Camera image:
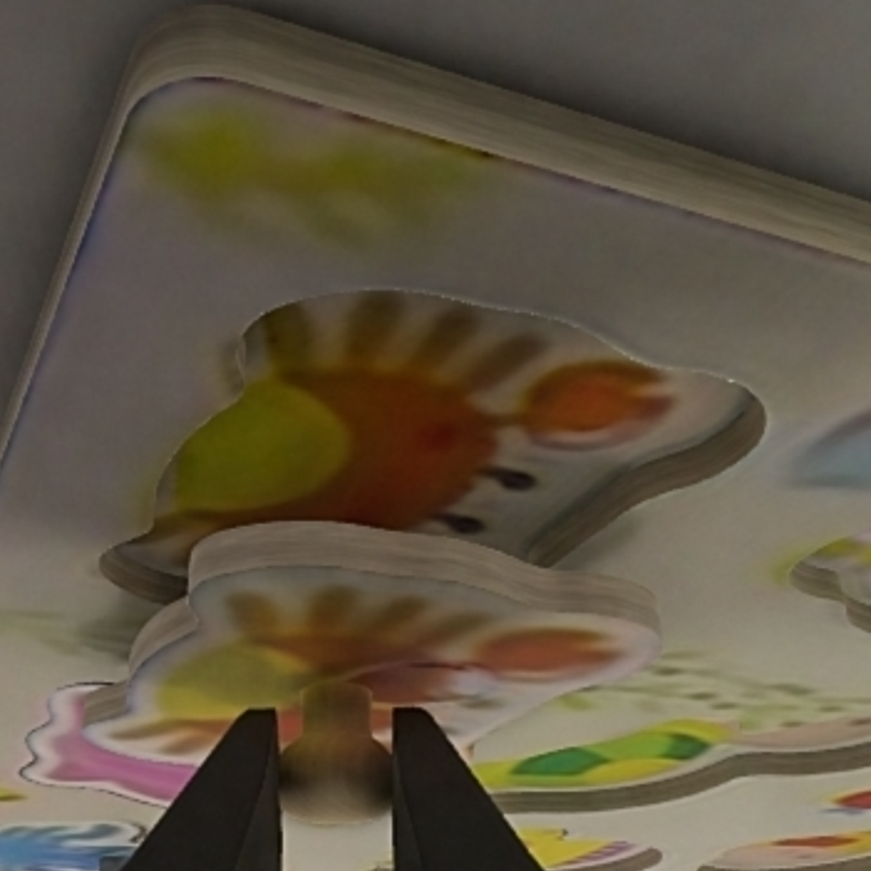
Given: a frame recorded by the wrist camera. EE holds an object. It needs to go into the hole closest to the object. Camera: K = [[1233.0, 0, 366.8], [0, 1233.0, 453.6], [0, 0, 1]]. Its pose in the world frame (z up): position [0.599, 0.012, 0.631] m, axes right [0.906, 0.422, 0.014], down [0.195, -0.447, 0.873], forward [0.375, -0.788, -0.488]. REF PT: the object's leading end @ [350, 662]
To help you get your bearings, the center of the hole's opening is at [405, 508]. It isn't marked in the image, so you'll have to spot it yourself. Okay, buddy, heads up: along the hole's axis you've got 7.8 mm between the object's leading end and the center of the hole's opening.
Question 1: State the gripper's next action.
Shift the object 5.4 mm right and 17.8 mm towards the camera. Then guide it straight in.
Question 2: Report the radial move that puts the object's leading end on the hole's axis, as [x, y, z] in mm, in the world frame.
[-2.8, 18.3, 0.0]
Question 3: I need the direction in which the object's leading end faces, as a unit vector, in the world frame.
[0.01, 0.01, -1.00]
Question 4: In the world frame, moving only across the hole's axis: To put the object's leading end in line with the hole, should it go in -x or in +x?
-x
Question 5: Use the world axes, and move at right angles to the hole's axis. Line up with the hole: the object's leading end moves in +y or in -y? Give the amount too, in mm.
+y, 18.3 mm
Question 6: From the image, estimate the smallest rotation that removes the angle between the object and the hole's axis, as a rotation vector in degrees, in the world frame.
[0, 1, 0]
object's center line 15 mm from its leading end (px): [349, 817]
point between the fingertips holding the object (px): [336, 761]
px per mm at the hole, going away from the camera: 5.1
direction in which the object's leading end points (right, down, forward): [0.00, -0.87, 0.49]
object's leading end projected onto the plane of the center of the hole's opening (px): [349, 588]
